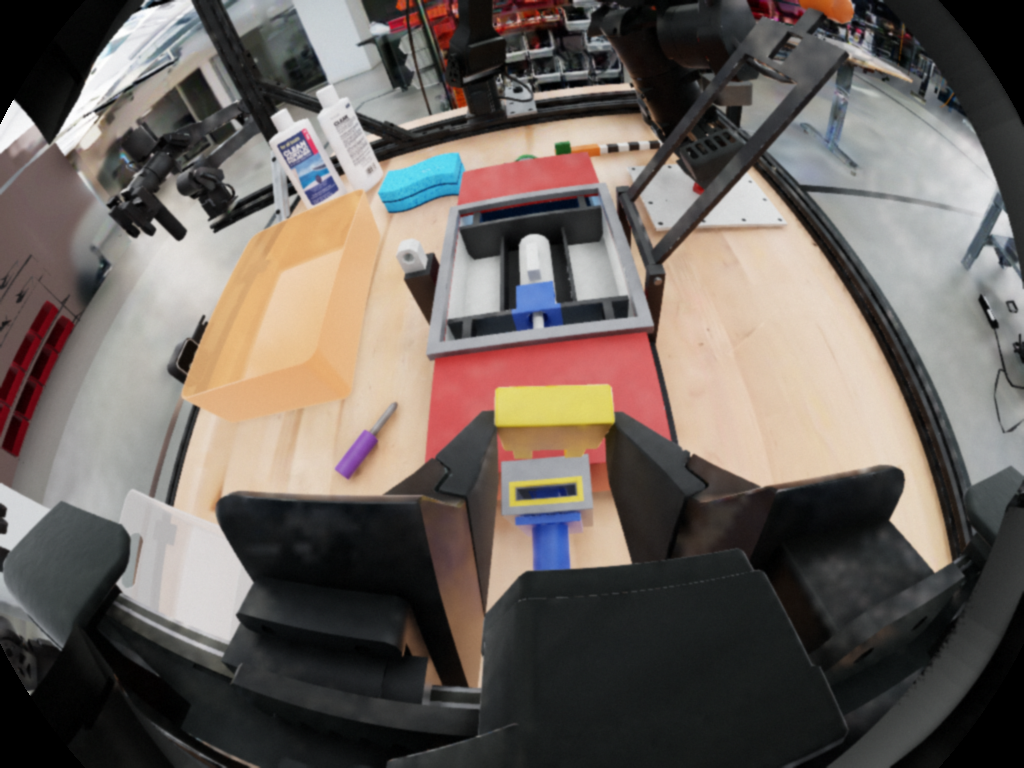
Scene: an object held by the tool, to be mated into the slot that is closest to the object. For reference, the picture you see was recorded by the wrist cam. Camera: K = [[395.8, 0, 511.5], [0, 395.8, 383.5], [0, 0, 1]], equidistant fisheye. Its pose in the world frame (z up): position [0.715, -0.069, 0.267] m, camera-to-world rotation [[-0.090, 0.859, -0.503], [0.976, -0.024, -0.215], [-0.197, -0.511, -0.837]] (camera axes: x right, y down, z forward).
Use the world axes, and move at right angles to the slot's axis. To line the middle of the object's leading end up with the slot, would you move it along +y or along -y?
-y
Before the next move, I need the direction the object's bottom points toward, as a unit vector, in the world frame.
[-0.15, -0.15, -0.98]
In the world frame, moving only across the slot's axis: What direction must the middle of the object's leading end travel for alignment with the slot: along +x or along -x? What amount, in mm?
+x, 7 mm
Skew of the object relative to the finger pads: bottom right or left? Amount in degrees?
right, 1°
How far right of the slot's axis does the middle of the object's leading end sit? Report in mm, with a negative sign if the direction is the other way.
6
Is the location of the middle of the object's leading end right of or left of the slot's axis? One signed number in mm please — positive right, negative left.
6
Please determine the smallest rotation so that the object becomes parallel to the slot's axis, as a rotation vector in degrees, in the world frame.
[9, -9, 0]
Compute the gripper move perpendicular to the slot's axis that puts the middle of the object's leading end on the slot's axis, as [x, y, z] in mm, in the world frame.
[6.9, -4.1, 0.0]
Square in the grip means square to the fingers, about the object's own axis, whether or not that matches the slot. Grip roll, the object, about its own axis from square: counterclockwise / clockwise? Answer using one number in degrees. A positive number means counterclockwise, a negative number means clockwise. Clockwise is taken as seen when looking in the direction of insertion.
-1
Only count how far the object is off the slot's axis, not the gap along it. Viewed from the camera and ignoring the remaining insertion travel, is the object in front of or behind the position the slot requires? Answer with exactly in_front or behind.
behind
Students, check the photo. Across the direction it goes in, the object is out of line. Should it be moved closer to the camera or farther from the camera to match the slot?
Closer
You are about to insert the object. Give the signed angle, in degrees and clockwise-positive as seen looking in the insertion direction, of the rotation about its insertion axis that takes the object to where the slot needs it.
-2°
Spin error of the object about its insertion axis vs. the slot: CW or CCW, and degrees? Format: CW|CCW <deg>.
CW 2
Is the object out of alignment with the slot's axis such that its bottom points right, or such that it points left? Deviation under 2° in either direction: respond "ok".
left
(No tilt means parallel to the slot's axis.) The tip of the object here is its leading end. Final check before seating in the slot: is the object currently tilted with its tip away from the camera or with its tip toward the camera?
It is tilted with its tip 11° away from the camera.
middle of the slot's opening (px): [545, 491]
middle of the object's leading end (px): [548, 455]
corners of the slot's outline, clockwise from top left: [515, 487], [576, 482], [577, 495], [515, 500]
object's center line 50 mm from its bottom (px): [553, 417]
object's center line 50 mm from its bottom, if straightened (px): [527, 393]
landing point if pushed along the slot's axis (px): [555, 477]
